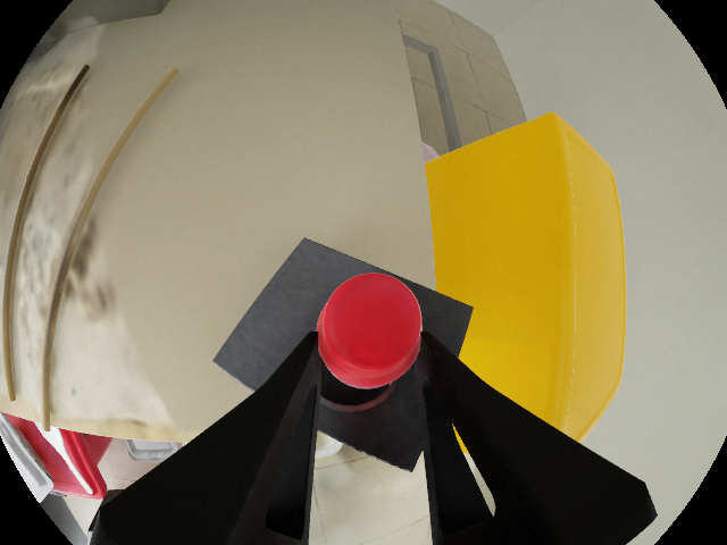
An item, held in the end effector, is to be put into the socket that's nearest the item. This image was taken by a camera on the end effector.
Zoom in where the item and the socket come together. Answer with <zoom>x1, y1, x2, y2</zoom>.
<zoom>260, 260, 480, 480</zoom>
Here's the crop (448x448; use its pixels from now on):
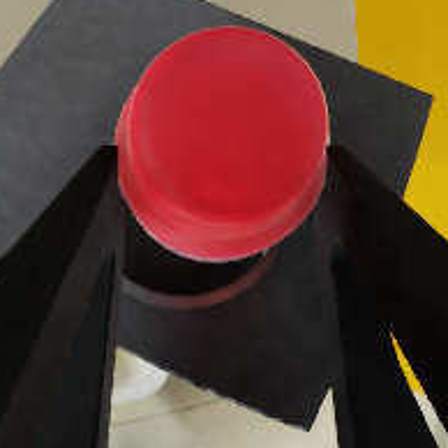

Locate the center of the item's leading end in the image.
x=217, y=166

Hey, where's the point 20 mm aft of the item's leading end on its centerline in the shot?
x=224, y=137

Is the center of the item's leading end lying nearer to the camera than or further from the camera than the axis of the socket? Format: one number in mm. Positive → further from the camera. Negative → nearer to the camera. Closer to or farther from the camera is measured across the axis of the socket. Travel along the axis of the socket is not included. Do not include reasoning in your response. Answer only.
+5

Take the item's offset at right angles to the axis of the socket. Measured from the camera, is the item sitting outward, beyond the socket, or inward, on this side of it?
Outward

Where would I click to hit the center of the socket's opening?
x=185, y=198

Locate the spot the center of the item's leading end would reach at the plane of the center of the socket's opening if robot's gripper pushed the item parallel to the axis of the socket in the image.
x=216, y=173

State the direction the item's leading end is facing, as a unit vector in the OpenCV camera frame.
[-0.03, 0.45, 0.89]

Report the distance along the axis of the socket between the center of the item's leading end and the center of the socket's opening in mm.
4 mm

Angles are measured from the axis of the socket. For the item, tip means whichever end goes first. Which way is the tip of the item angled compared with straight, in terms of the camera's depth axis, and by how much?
Away from the camera, 8°

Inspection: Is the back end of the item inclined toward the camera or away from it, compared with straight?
The back end is inclined 8° toward the camera.
